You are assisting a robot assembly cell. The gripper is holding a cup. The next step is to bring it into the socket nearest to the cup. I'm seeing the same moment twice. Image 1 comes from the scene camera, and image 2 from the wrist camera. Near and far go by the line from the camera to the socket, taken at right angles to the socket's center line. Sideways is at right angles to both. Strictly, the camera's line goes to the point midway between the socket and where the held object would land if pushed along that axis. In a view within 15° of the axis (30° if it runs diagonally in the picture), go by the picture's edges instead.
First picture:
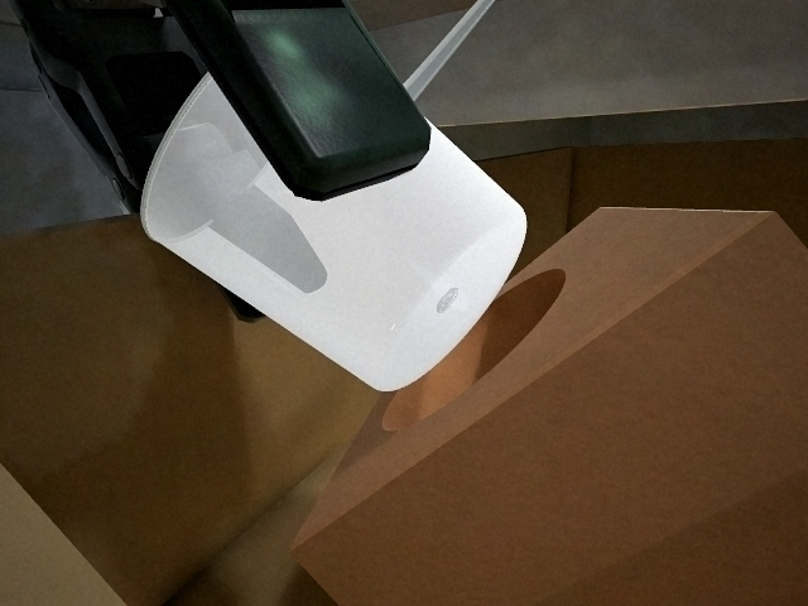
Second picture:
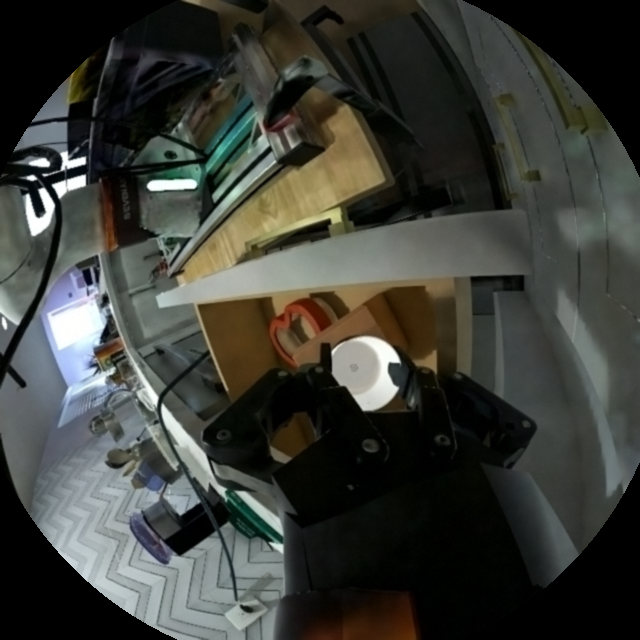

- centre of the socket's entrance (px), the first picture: [467, 345]
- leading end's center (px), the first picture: [449, 301]
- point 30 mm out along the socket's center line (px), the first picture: [370, 235]
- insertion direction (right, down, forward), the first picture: [0.66, 0.75, 0.03]
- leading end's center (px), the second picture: [353, 367]
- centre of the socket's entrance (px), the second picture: [356, 362]
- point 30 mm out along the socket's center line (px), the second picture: [363, 375]
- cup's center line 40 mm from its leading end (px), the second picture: [363, 373]
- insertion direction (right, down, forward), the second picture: [-0.02, -0.13, 0.99]
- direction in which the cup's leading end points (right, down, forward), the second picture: [-0.01, 0.11, 0.99]
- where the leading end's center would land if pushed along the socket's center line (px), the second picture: [352, 364]
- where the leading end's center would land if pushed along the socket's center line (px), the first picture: [480, 337]
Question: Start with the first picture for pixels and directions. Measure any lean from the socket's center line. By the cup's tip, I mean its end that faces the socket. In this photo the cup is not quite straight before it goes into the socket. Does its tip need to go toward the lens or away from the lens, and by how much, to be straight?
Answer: Toward the lens, 9°
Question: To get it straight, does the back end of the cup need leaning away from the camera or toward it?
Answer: Away from the camera
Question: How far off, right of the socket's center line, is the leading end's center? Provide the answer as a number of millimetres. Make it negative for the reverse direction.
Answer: 3.1
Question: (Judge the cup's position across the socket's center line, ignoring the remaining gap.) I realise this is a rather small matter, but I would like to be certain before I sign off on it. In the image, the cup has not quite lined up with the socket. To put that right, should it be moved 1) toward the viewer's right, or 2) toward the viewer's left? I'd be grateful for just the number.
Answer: 2
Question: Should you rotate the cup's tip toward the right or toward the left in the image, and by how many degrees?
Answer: Toward the left, 10°
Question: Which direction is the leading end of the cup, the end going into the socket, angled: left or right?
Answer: right
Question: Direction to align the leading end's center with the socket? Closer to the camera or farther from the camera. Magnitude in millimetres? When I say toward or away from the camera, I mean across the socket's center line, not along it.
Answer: farther, 2.0 mm
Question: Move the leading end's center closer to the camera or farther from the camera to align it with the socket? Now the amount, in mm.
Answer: farther, 2.0 mm
